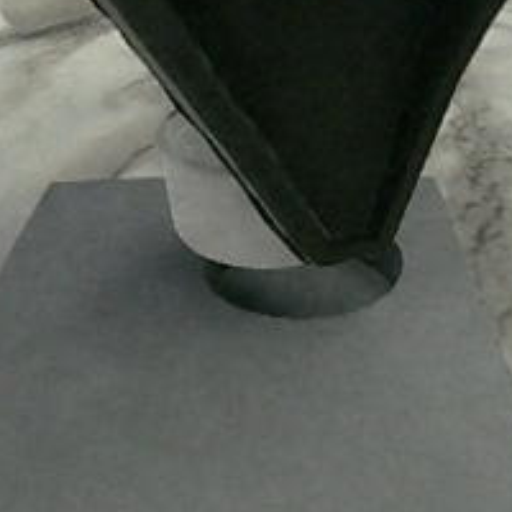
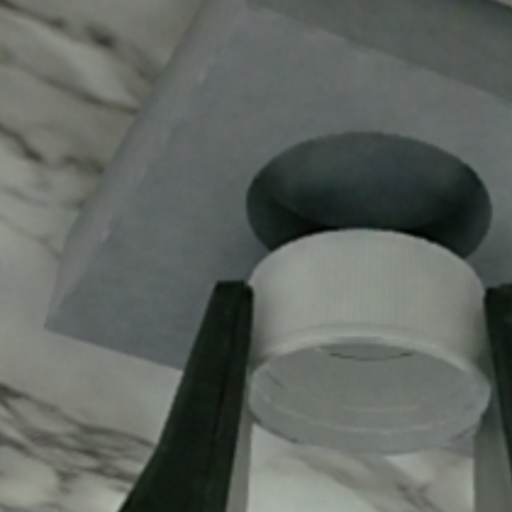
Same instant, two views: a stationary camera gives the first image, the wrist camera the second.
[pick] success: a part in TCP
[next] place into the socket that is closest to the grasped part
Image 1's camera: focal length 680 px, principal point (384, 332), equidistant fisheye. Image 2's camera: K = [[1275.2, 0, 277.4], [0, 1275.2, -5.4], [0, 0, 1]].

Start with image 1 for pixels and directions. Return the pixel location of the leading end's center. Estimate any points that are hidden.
(276, 211)

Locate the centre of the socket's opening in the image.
(301, 255)

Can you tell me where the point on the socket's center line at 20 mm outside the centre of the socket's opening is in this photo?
(303, 137)

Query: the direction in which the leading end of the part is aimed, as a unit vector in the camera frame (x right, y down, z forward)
[-0.03, 0.74, 0.67]

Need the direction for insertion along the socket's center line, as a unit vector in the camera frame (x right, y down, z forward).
[-0.08, 0.77, 0.63]

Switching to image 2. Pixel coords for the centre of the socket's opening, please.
(367, 213)

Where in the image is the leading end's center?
(365, 290)

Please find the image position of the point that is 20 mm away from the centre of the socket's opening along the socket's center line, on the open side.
(364, 349)

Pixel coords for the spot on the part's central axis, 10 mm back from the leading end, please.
(364, 363)

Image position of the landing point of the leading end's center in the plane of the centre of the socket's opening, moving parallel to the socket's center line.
(367, 233)

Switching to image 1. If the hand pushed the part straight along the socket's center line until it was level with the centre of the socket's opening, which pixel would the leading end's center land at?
(276, 262)

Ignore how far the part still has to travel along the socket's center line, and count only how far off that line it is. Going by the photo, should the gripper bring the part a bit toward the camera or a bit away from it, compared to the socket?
A bit away from the camera, 1.9 mm.

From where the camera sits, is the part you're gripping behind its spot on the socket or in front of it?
In front

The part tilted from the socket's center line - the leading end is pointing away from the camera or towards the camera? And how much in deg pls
Away, 2°

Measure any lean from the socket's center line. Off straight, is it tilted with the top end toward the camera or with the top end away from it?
Top toward

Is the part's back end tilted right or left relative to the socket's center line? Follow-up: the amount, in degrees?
Left, 3°

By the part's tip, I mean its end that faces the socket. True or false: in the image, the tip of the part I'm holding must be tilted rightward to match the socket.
False
